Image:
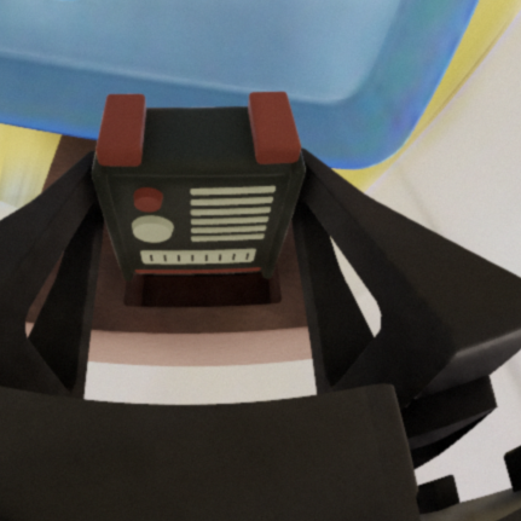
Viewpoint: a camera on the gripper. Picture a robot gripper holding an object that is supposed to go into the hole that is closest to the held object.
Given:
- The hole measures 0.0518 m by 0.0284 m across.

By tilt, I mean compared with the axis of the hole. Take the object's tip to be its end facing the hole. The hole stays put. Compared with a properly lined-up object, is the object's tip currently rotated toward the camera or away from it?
The tip is rotated 4.1° away from the camera.

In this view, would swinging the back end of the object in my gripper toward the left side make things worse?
No

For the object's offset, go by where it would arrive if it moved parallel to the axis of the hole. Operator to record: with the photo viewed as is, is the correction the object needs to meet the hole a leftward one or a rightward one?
Rightward

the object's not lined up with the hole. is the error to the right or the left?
to the left

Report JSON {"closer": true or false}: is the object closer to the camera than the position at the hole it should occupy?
{"closer": false}

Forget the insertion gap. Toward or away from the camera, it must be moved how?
Toward the camera

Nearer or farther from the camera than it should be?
farther
